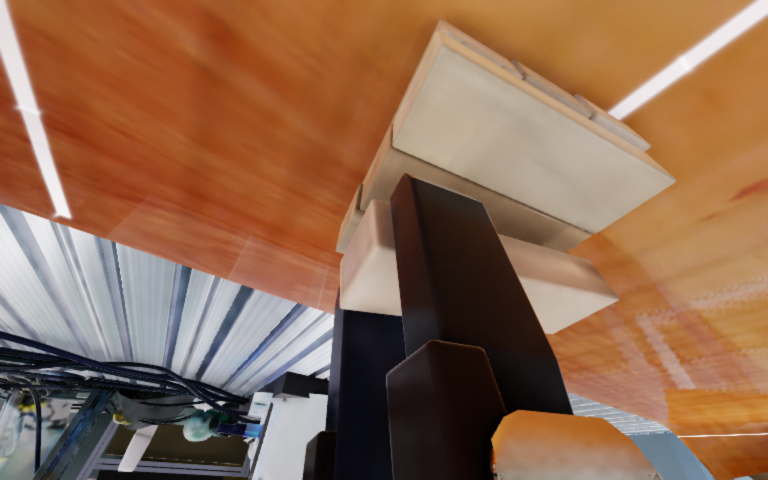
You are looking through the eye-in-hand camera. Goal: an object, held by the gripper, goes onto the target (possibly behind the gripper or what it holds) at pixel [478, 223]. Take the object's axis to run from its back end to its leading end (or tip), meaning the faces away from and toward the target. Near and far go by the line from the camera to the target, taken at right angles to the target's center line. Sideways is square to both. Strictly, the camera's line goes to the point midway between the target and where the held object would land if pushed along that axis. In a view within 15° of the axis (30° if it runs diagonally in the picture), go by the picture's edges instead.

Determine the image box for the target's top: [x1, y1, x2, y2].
[357, 146, 595, 273]
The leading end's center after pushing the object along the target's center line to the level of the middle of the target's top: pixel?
(466, 226)
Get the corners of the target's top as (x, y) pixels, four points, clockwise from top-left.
(389, 146), (595, 235), (536, 273), (357, 210)
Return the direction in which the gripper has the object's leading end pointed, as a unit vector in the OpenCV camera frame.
[-0.10, -0.73, 0.67]
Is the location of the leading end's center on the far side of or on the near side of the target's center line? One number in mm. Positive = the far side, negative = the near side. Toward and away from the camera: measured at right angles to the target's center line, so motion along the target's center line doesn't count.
0.2
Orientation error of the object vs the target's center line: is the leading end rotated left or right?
Left
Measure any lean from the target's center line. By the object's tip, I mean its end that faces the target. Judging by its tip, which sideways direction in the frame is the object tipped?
Left
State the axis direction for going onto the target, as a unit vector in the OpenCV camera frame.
[0.05, -0.74, 0.67]
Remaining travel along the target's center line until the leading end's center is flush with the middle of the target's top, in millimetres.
14.1 mm
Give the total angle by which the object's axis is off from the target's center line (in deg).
8.2°
